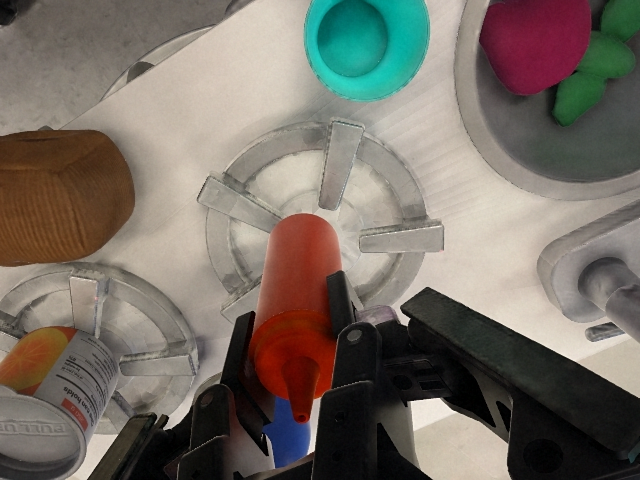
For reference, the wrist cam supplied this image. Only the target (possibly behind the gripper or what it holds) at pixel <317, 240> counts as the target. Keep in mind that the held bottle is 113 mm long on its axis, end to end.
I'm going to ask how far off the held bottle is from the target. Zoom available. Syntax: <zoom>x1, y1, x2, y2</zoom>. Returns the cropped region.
<zoom>150, 150, 470, 470</zoom>
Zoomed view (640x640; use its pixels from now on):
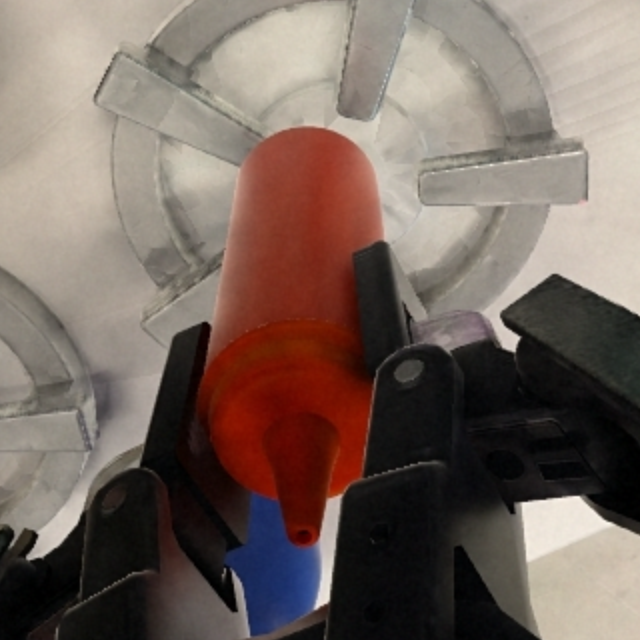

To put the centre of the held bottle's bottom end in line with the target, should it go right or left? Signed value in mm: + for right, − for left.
7

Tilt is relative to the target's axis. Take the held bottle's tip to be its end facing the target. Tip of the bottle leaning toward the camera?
Yes

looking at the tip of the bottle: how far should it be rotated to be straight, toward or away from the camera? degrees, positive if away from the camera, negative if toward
+1.6°

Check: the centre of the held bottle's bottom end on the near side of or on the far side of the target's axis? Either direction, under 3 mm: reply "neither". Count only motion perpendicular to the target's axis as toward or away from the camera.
Near side

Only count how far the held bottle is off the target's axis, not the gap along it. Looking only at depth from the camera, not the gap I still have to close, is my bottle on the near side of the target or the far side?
It's on the near side.

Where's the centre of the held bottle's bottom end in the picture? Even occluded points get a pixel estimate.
(306, 190)

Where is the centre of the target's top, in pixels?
(334, 181)

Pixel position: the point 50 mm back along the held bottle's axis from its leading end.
(305, 297)

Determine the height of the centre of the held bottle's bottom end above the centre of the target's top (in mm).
34 mm

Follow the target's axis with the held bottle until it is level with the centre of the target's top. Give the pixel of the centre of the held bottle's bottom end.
(308, 142)
